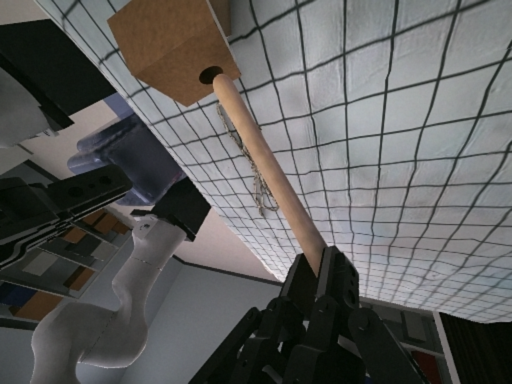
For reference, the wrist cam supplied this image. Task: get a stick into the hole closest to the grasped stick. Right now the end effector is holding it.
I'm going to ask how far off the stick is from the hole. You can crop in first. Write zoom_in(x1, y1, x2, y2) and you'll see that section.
zoom_in(120, 20, 280, 180)
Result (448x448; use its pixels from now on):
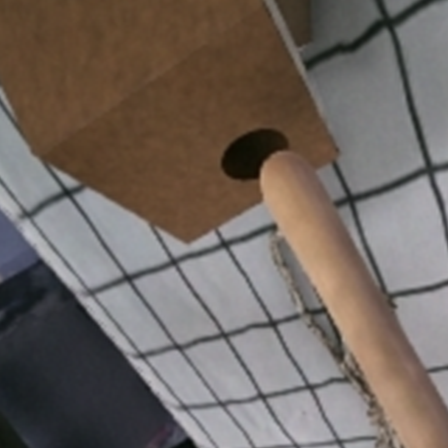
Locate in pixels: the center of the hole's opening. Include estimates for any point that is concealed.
[255, 156]
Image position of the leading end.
[279, 169]
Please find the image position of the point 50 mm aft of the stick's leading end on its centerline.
[359, 309]
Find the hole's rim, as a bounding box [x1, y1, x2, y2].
[221, 129, 289, 180]
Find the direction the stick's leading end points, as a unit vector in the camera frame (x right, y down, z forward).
[-0.47, -0.87, 0.12]
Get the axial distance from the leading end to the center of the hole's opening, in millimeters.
14.8 mm
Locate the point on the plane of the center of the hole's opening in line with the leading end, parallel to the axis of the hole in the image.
[259, 120]
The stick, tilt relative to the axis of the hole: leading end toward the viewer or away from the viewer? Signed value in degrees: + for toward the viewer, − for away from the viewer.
-11
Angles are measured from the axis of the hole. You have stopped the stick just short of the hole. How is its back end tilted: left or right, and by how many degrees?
Right, 6°
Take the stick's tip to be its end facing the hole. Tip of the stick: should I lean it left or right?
Right.
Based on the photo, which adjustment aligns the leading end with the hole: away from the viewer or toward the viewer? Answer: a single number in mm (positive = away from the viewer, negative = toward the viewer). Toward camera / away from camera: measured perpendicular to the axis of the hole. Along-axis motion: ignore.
14.2
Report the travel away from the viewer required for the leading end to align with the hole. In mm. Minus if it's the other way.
14.2
